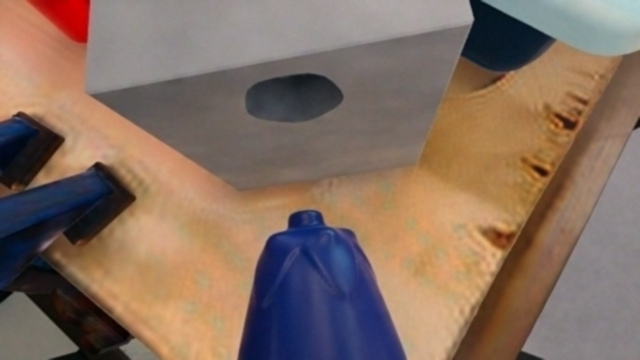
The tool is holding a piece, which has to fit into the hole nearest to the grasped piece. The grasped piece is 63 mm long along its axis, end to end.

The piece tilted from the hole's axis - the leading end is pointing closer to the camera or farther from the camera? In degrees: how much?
closer, 3°

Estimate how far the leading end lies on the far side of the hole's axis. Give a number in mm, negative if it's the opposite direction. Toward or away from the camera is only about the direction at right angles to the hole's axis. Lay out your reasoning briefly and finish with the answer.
Leading end at [304, 210], hole at [293, 101]
Gap along the axis ≈ 31.4 mm
Pushed straight in, it lands at [290, 76]
Its miss has a component of 25.0 px closer to the camera
Scale that way ≈ 2.09 px/mm
Offset = 25.0 / 2.09 = 12.0 mm
Answer: -12.0
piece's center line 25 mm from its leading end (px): [318, 340]
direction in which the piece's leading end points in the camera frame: [-0.11, -0.97, 0.22]
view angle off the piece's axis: 82°
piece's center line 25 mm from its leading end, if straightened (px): [318, 341]
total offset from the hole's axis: 12.0 mm
